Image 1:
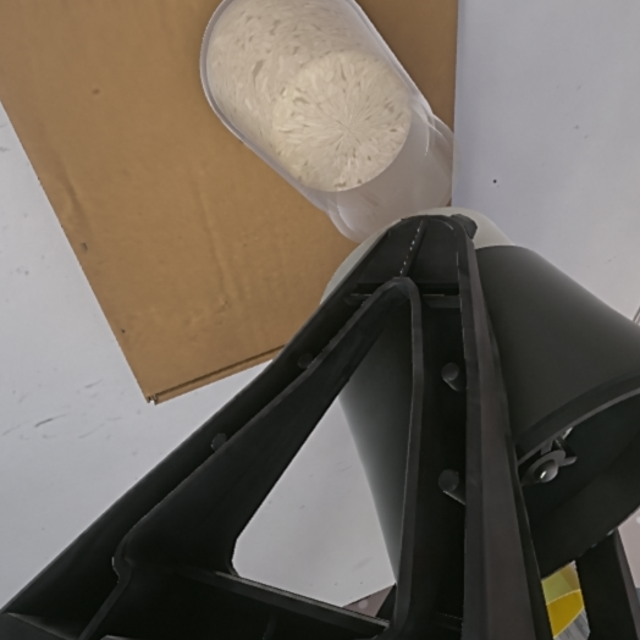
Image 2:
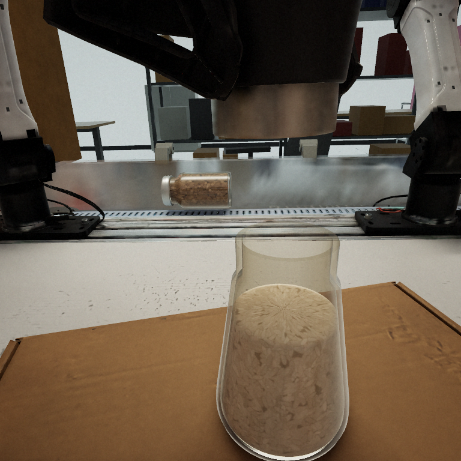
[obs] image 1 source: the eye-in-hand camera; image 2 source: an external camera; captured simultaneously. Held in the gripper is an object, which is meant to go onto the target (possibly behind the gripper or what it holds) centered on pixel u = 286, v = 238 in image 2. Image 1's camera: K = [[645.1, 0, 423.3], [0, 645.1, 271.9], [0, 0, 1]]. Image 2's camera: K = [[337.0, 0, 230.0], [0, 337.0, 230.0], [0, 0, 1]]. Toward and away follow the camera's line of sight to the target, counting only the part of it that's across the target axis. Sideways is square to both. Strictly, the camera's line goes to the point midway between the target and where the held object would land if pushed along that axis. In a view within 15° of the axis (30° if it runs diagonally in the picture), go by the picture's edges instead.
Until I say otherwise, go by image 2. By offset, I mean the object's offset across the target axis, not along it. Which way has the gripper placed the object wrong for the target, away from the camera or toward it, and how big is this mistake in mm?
Away from the camera, 14 mm.
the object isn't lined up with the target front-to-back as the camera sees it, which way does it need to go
forward, toward the camera
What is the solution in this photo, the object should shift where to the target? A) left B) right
B
